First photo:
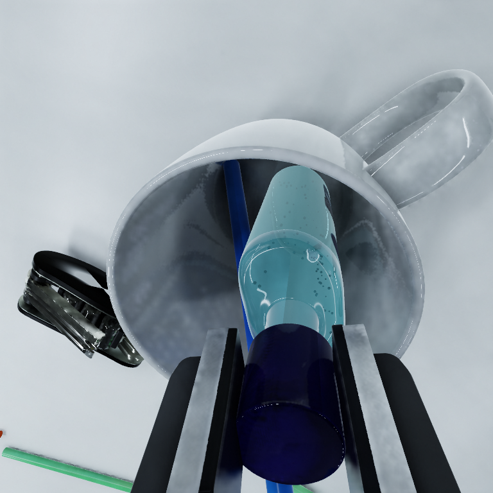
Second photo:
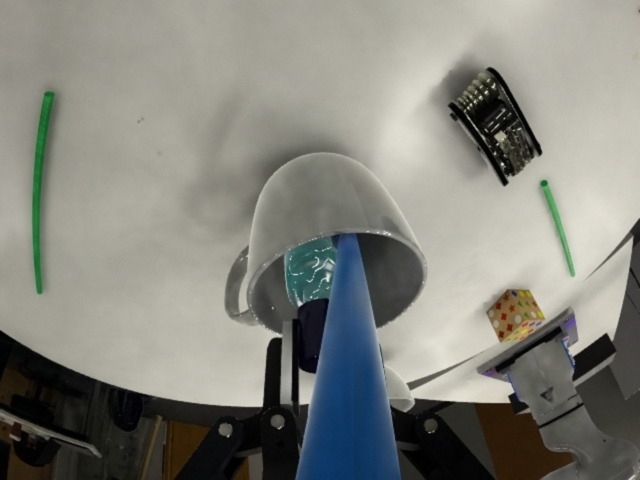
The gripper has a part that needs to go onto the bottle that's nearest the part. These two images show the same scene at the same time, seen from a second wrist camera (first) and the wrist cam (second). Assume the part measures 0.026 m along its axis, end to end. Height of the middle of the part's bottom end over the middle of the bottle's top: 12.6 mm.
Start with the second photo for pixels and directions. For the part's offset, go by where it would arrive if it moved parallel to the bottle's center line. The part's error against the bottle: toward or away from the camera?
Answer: Toward

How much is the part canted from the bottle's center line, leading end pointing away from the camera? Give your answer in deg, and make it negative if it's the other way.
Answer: -3.7

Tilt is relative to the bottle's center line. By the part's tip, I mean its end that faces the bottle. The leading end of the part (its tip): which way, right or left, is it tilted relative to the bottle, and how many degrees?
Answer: Right, 2.4°

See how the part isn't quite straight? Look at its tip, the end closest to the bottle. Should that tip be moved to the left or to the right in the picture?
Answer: Left
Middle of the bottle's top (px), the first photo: [292, 321]
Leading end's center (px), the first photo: [290, 358]
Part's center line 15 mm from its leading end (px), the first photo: [288, 402]
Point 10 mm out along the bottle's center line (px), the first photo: [290, 345]
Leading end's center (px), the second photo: [321, 311]
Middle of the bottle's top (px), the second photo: [318, 291]
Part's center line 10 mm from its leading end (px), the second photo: [323, 330]
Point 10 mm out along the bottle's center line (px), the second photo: [320, 308]
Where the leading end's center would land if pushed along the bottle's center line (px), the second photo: [318, 289]
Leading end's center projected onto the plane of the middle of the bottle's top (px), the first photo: [293, 327]

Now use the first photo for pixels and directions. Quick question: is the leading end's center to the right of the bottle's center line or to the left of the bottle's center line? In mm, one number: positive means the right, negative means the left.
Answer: 0

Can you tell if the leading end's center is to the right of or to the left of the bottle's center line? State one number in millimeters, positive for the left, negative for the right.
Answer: 0
